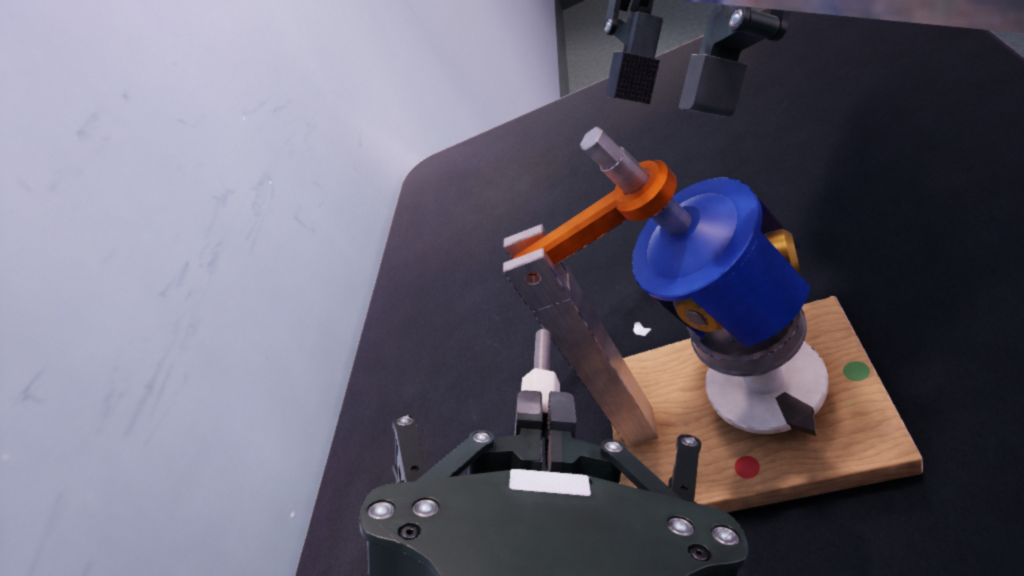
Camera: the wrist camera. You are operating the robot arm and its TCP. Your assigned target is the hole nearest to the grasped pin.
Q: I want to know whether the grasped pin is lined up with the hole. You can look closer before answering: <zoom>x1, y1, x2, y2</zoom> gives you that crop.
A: <zoom>460, 240, 630, 410</zoom>
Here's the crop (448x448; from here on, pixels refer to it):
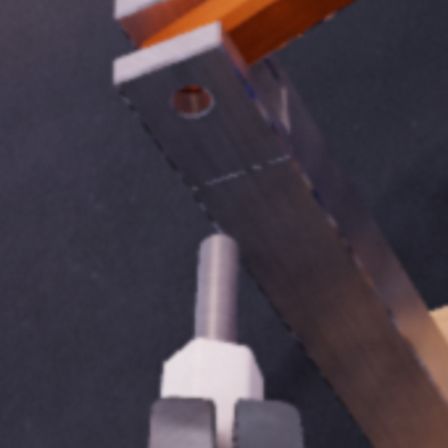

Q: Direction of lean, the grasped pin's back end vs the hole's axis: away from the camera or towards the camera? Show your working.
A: Leading end at (219, 246)
30 mm back along its center line: (213, 380)
If it were straight, that would be at (225, 407)
The difference has a component of 23.4 px towards the camera
At about 4.14 px/mm, that's 23.4 / 4.14 = 5.7 mm
Its back end leans asin(5.7 / 30) = 11° that way, so its leading end points away from the camera
Final answer: Towards

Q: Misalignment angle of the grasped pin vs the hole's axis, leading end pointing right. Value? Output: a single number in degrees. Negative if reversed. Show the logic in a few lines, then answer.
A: Leading end at (219, 246)
30 mm back along its center line: (213, 380)
If it were straight, that would be at (225, 407)
The difference has a component of 12.1 px left
At about 7.1 px/mm, that's 12.1 / 7.1 = 1.7 mm
Its back end leans asin(1.7 / 30) = 3° that way, so its leading end points right
Final answer: 3

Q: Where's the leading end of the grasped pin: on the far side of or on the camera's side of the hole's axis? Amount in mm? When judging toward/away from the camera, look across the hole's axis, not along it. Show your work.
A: Leading end at (219, 246), hole at (191, 101)
Gap along the axis ≈ 30.4 mm
Pushed straight in, it lands at (214, 109)
Its miss has a component of 8.4 px away from the camera
Scale that way ≈ 4.23 px/mm
Offset = 8.4 / 4.23 = 2.0 mm
Final answer: 2.0 mm to the far side

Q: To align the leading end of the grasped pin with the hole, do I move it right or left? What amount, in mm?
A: 3.7 mm left

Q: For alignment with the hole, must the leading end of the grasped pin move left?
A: Yes

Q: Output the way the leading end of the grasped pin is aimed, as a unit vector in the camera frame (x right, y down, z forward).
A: [0.07, -0.56, 0.82]

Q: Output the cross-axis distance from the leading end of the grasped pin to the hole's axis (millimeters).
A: 4.2
